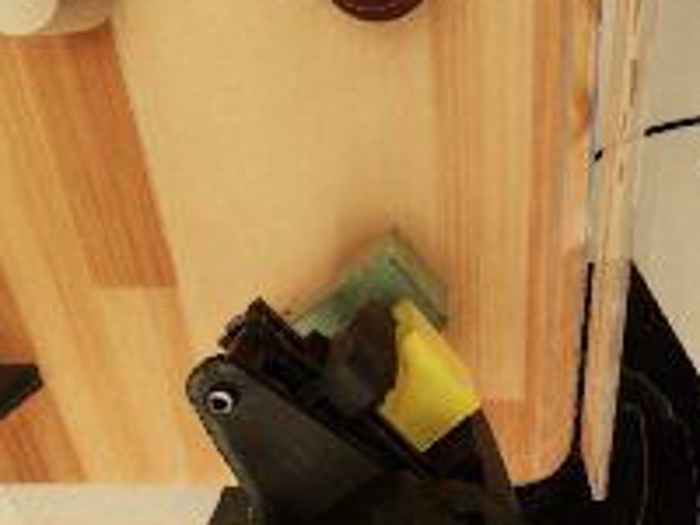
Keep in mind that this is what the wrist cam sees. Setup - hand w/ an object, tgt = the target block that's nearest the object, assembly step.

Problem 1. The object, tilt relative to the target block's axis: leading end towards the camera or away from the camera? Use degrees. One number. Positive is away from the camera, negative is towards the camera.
+9.7
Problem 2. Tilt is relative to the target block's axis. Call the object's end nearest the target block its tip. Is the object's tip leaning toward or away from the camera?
It's leaning away from the camera.
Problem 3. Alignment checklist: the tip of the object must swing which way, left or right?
right
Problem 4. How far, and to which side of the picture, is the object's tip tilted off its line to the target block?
8.8° to the left
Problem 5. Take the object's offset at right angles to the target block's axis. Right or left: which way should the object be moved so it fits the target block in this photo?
left
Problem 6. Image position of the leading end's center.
(399, 360)
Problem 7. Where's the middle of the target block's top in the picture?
(342, 345)
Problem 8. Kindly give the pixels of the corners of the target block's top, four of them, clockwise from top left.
(238, 363), (387, 251), (450, 326), (302, 425)
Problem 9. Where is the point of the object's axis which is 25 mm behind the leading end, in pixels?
(408, 395)
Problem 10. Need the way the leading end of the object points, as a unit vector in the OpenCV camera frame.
[-0.15, -0.39, 0.91]
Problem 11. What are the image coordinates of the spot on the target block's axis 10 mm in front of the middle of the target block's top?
(336, 361)
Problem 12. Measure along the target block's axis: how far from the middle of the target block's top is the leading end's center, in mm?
3.6 mm
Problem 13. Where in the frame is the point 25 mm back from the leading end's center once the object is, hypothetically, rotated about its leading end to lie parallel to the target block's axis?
(391, 405)
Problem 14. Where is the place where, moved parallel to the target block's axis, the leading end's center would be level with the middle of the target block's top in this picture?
(401, 355)
